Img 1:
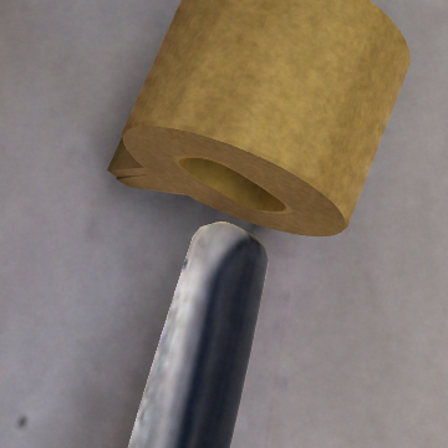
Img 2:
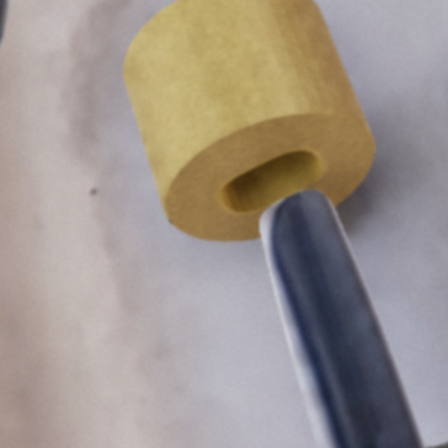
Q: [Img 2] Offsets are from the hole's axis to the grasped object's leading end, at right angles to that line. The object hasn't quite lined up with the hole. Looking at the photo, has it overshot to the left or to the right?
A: It has overshot to the right.
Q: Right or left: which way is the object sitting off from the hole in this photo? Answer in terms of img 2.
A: right
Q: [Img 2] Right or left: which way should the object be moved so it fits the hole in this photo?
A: left
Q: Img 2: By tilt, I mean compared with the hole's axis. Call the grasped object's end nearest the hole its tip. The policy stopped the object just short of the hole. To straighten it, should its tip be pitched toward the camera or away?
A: Its tip should be pitched toward the camera.
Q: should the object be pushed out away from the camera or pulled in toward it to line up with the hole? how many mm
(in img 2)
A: pushed out away from the camera, 2.3 mm
